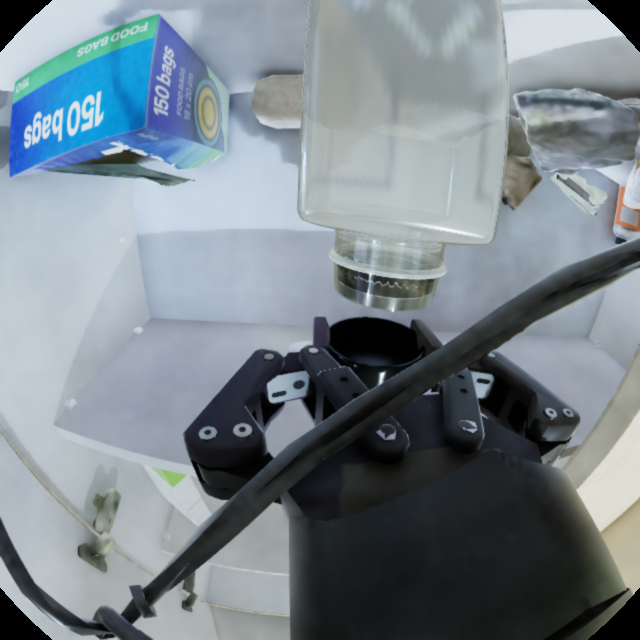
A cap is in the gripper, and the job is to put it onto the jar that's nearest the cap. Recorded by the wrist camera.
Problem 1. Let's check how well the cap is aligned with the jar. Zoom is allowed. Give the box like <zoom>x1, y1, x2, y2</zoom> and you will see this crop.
<zoom>270, 220, 480, 430</zoom>
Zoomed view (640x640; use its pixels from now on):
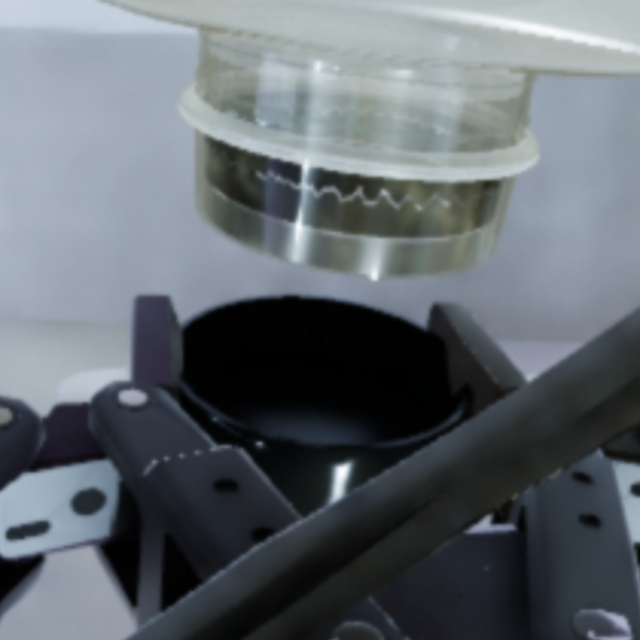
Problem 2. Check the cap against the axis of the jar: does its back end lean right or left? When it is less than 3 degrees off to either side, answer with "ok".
ok
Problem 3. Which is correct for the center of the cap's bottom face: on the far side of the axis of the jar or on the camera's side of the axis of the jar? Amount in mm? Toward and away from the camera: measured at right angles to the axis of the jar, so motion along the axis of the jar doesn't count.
0 mm
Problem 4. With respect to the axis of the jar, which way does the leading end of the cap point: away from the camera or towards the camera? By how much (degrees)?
1 degree away
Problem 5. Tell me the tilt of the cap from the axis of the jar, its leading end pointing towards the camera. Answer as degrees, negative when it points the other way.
-1
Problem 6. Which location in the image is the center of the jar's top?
(347, 214)
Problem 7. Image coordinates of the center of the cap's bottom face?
(321, 360)
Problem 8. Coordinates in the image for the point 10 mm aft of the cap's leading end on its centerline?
(314, 409)
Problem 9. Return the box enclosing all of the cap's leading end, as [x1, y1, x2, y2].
[164, 293, 475, 450]
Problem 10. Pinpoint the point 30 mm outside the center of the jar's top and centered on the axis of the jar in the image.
(322, 376)
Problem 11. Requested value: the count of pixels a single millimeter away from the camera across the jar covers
2.1
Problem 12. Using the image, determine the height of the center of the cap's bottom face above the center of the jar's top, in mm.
27
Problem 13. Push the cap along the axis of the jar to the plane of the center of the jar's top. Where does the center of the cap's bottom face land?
(343, 213)
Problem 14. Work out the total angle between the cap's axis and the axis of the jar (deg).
1
